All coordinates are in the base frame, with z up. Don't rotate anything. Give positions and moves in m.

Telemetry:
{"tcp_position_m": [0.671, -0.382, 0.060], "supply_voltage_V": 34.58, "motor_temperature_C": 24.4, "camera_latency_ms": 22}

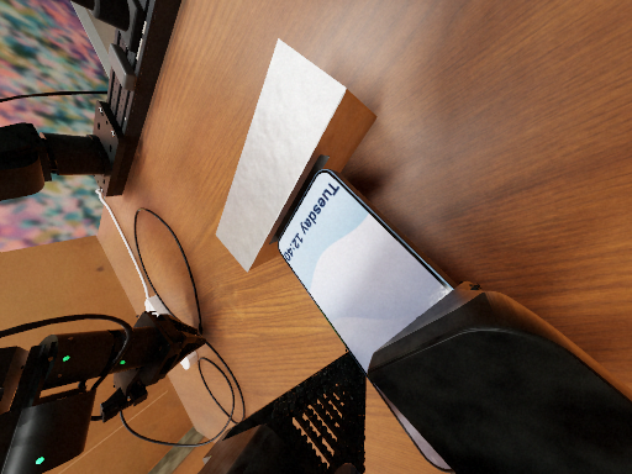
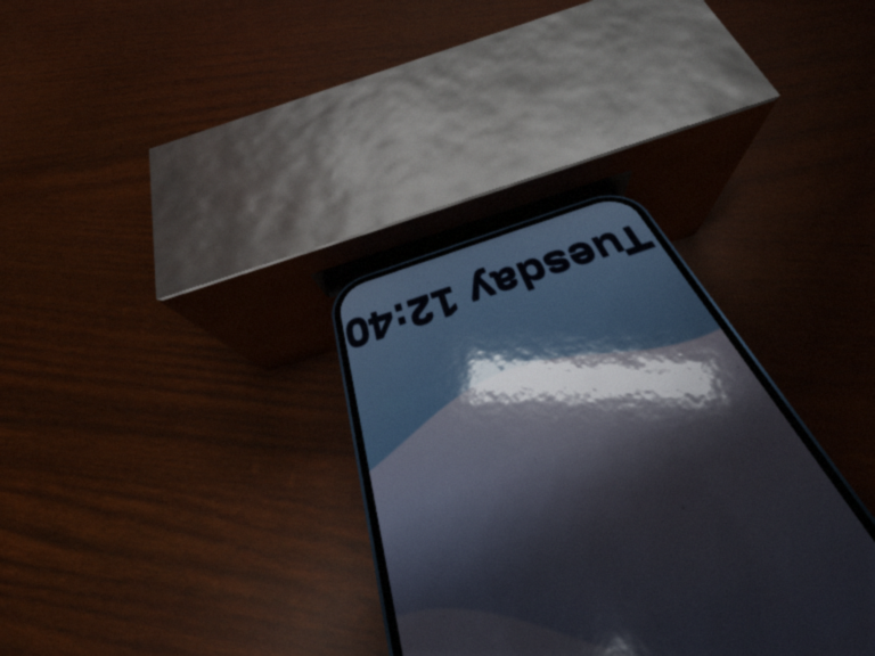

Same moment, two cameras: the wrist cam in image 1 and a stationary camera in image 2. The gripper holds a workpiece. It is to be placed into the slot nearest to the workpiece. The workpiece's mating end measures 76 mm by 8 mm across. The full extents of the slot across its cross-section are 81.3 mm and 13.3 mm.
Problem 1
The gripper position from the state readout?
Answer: [0.671, -0.382, 0.060]
